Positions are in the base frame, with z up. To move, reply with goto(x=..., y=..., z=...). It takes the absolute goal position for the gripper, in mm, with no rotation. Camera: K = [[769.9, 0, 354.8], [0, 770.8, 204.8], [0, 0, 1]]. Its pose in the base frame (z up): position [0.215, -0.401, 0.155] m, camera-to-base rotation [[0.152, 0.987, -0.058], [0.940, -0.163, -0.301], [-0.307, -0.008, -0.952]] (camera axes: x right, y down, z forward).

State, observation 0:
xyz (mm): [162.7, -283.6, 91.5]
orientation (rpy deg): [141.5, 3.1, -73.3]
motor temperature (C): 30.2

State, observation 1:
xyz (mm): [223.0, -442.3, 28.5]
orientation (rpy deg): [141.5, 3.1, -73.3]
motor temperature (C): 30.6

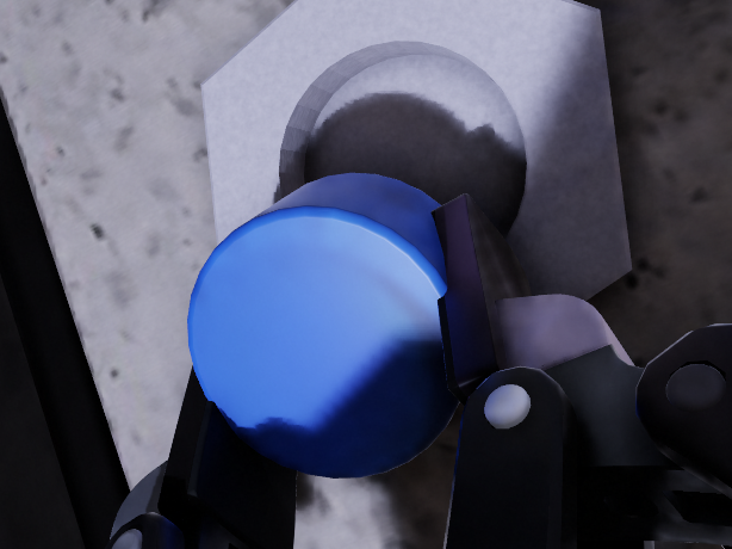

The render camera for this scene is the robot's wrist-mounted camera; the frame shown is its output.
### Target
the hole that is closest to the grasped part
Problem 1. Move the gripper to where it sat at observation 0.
goto(x=162.7, y=-283.6, z=91.5)

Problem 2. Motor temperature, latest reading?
30.6 C

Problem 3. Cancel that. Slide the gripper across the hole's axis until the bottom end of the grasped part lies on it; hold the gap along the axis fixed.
goto(x=202.4, y=-435.0, z=28.5)
